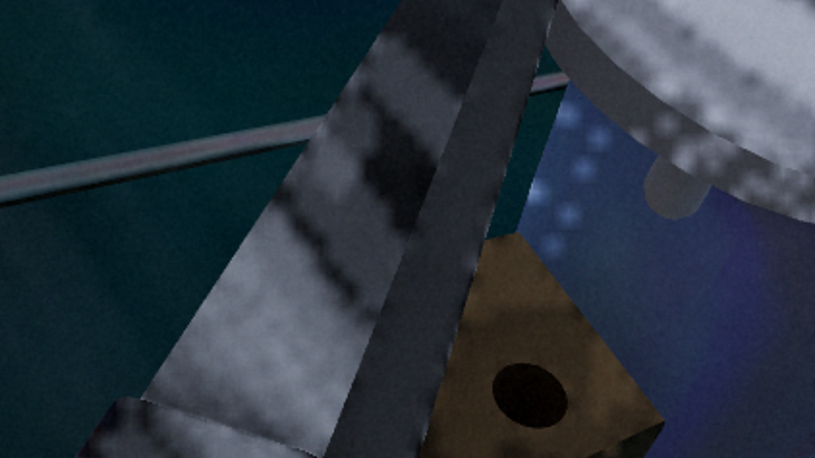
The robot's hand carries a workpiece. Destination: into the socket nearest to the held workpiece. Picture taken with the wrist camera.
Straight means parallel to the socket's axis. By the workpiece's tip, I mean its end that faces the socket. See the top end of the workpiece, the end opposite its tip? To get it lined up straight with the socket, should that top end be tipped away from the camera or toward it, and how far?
Toward the camera, 2 degrees.
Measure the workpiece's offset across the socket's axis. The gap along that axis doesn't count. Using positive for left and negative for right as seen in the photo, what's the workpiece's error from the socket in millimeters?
-2.1 mm
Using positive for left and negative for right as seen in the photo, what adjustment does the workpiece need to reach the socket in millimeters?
+2.1 mm
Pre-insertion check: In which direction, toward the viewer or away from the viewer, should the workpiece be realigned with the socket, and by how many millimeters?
Toward the viewer, 3.0 mm
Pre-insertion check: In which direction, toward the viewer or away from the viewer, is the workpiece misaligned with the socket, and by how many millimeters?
Away from the viewer, 3.0 mm
